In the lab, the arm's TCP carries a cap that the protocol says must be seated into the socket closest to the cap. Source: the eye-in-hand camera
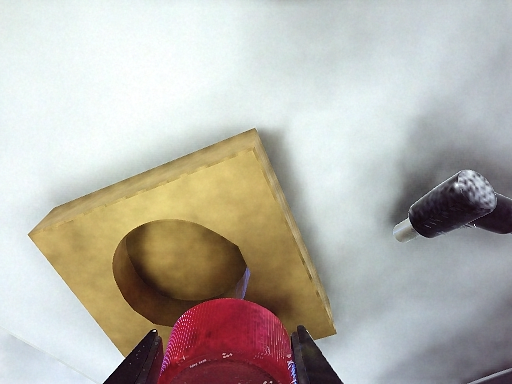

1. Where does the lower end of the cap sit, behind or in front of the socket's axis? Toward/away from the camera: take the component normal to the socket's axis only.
behind

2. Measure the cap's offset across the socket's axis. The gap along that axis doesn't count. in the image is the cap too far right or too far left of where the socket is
too far right

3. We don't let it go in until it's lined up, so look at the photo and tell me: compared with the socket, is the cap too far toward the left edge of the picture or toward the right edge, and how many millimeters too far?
Toward the right edge, 16 mm

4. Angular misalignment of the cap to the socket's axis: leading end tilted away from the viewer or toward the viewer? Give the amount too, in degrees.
away, 5°

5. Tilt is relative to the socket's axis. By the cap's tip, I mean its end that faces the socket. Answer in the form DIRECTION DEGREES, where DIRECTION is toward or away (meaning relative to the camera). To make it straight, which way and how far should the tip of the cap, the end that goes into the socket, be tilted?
toward 5

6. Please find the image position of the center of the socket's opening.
(180, 278)

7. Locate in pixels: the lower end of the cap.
(232, 347)

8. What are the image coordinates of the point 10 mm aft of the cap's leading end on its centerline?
(230, 378)

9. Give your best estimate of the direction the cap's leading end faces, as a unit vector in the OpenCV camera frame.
[0.00, -0.37, 0.93]

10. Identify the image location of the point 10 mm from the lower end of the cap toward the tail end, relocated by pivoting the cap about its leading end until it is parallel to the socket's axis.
(230, 381)

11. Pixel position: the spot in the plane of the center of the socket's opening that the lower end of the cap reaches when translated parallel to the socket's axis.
(234, 329)
